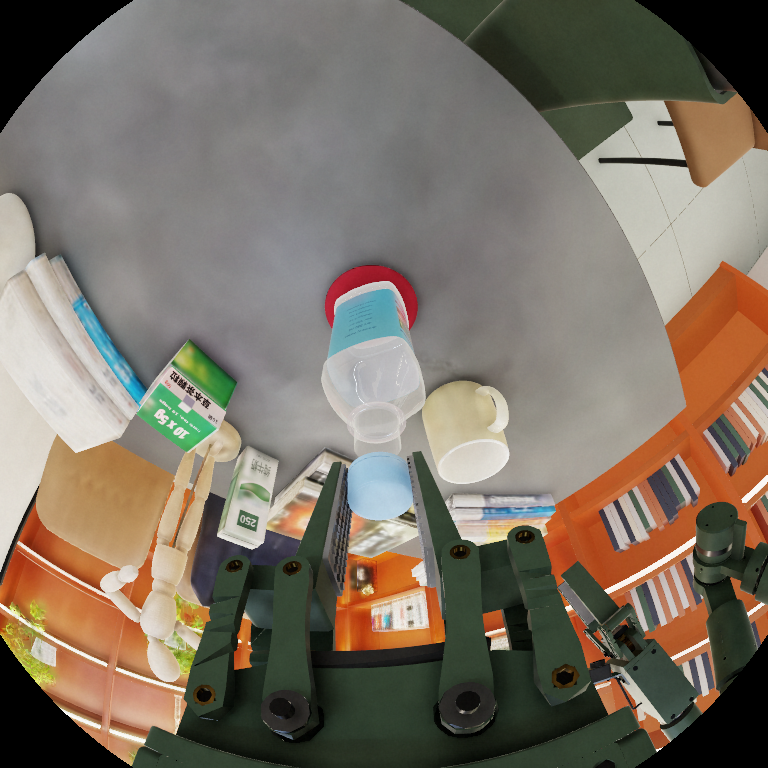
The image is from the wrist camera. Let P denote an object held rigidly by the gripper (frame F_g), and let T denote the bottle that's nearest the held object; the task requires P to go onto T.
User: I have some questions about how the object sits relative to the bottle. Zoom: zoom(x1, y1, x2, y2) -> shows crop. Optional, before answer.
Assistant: zoom(260, 350, 440, 530)
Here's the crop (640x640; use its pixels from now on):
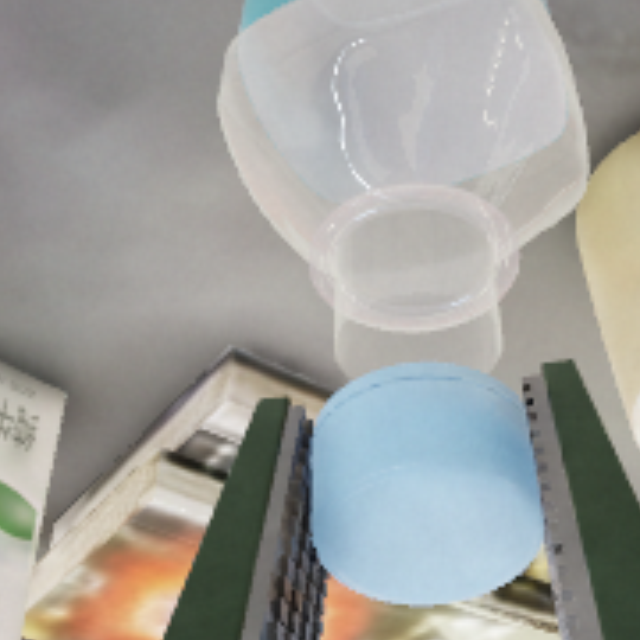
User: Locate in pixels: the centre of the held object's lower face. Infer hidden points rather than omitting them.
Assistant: (422, 440)
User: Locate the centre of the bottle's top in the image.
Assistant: (414, 265)
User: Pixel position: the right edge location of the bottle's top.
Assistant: (520, 260)
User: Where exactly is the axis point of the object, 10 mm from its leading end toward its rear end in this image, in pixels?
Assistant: (426, 493)
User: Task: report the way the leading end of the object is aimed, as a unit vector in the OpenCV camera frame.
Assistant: [-0.06, -0.50, 0.86]
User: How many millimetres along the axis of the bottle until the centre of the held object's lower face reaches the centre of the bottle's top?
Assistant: 31.2 mm
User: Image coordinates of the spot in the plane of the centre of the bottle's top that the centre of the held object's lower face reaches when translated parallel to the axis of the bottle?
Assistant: (414, 281)
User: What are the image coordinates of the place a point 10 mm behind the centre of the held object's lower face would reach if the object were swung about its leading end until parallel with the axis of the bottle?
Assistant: (425, 499)
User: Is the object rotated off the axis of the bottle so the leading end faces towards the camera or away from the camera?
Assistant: away
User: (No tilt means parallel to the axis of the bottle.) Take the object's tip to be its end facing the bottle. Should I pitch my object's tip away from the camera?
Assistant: No.
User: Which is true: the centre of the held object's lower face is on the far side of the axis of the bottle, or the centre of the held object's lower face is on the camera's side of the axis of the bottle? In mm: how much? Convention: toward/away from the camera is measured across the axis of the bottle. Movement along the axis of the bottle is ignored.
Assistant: far side, 3.6 mm
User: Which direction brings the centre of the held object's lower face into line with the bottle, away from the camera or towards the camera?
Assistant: towards
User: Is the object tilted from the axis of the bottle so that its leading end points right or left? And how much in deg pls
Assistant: left, 1°
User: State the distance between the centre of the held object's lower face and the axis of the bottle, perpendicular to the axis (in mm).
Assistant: 3.6 mm
